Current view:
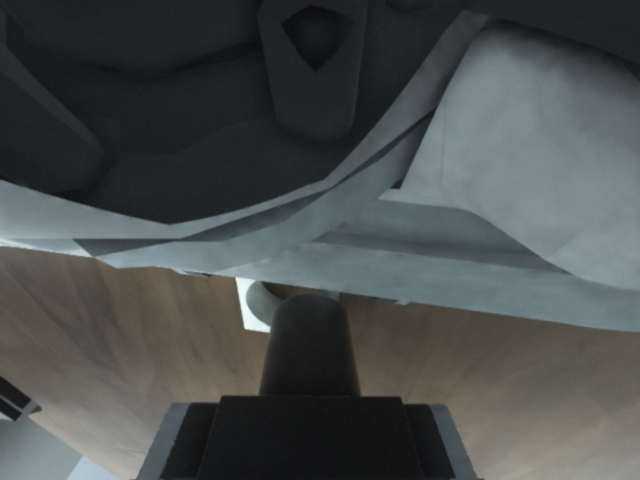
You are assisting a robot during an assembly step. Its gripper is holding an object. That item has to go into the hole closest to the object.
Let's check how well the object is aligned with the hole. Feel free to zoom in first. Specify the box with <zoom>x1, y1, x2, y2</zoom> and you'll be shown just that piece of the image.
<zoom>120, 160, 440, 480</zoom>
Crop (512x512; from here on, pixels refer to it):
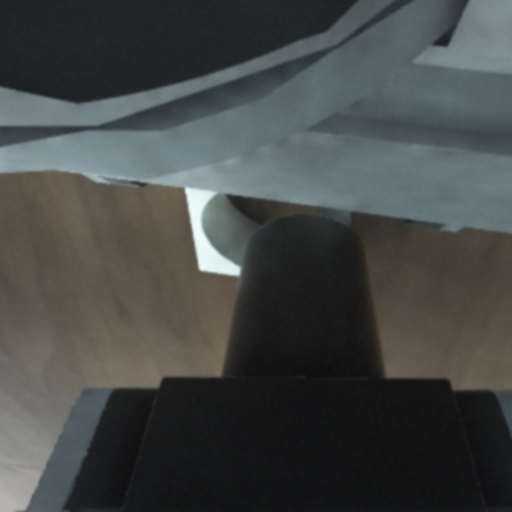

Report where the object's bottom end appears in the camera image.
[305, 260]

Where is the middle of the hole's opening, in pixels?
[267, 234]

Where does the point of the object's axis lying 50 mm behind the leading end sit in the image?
[303, 462]

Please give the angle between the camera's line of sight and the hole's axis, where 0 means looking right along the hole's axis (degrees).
52°

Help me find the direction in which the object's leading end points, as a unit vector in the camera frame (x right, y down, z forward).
[-0.02, -0.49, 0.87]

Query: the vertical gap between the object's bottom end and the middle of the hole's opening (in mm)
6.3 mm

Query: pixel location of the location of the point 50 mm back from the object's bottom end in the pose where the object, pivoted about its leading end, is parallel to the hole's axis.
[264, 472]

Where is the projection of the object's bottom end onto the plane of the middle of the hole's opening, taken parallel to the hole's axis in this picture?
[308, 243]

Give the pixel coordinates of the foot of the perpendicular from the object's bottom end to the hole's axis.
[262, 251]

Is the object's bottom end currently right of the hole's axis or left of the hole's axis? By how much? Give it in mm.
right, 12.6 mm

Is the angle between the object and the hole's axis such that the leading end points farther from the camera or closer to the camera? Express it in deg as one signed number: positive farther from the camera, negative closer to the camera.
9

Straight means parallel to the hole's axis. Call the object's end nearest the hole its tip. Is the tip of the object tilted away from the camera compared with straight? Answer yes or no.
yes

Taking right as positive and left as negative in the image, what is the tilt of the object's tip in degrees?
-7°

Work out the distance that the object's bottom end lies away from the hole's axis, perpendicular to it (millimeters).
12.6 mm
